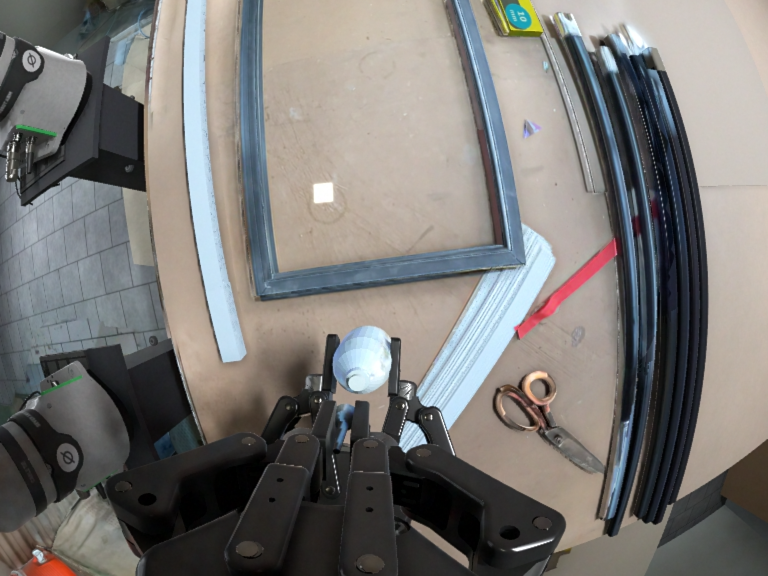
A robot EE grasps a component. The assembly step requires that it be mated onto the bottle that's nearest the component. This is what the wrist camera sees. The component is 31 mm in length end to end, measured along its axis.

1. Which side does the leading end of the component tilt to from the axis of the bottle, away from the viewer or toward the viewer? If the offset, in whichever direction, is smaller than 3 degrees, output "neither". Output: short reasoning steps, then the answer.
Leading end at [345, 415]
30 mm back along its center line: [336, 448]
If it were straight, that would be at [336, 447]
The difference has a component of 0.7 px away from the viewer
At about 1.95 px/mm, that's 0.7 / 1.95 = 0.4 mm
Its tail end leans asin(0.4 / 30) = 1° that way, so its leading end points toward the viewer
Answer: neither
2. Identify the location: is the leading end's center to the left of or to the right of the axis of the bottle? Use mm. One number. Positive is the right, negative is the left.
-0.6
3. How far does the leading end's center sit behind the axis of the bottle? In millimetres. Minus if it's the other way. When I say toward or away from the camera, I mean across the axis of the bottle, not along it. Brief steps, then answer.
Leading end at [345, 415], bottle at [356, 383]
Gap along the axis ≈ 24.4 mm
Pushed straight on, it lands at [351, 395]
Its miss has a component of 12.9 px away from the viewer
Scale that way ≈ 1.64 px/mm
Offset = 12.9 / 1.64 = 7.9 mm
Answer: 7.9
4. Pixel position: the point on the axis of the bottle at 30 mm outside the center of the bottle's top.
[349, 407]
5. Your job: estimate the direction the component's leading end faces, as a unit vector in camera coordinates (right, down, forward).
[0.03, -0.11, 0.99]
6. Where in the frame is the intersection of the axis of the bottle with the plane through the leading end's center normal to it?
[351, 402]
